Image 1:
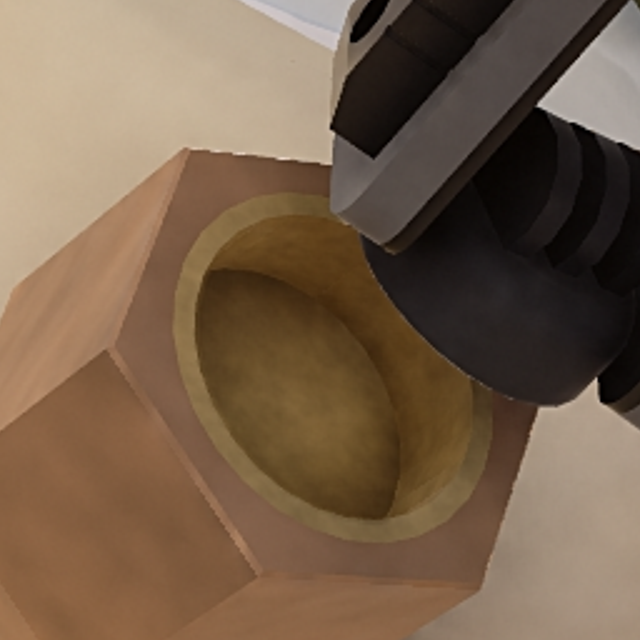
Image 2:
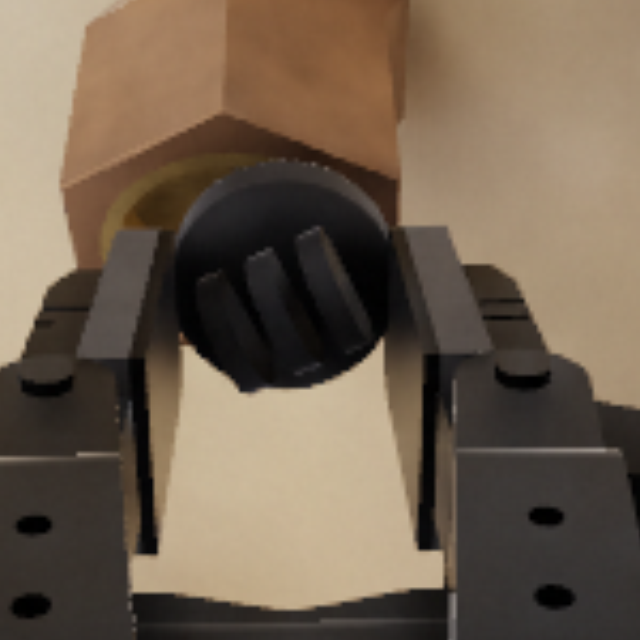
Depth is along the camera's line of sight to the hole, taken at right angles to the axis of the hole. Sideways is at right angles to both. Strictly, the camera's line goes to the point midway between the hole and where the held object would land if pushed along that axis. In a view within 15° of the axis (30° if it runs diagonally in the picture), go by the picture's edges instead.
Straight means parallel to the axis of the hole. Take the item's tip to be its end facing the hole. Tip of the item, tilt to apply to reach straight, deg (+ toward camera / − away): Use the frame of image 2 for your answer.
24°
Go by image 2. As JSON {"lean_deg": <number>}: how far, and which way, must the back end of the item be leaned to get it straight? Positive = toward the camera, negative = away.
{"lean_deg": -24}
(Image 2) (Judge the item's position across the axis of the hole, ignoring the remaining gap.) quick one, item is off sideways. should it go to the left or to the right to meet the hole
to the left
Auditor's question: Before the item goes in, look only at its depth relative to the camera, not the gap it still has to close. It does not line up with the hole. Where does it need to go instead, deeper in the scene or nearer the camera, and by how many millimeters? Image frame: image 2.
Deeper in the scene, 8 mm
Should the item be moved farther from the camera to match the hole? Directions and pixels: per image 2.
Yes
